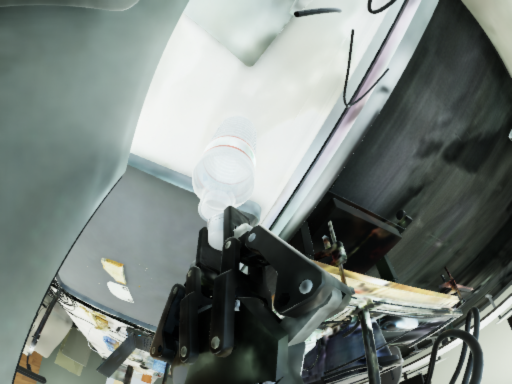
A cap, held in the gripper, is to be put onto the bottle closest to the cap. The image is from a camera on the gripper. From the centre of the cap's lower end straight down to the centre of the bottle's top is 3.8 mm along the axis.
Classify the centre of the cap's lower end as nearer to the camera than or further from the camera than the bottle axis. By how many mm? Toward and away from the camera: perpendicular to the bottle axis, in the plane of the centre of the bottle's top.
8.4 mm further
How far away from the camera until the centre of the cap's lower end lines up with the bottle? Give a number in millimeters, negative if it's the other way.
-8.4
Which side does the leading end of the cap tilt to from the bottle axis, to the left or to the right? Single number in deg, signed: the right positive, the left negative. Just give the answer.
-10
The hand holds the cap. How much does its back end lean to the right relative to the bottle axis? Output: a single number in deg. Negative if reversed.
10
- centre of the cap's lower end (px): (224, 225)
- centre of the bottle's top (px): (214, 211)
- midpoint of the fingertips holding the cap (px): (224, 223)
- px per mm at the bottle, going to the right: 1.3
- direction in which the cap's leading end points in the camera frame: [-0.15, -0.60, 0.79]
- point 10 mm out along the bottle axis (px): (212, 219)
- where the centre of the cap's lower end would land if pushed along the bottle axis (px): (224, 222)
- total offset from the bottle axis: 12.9 mm
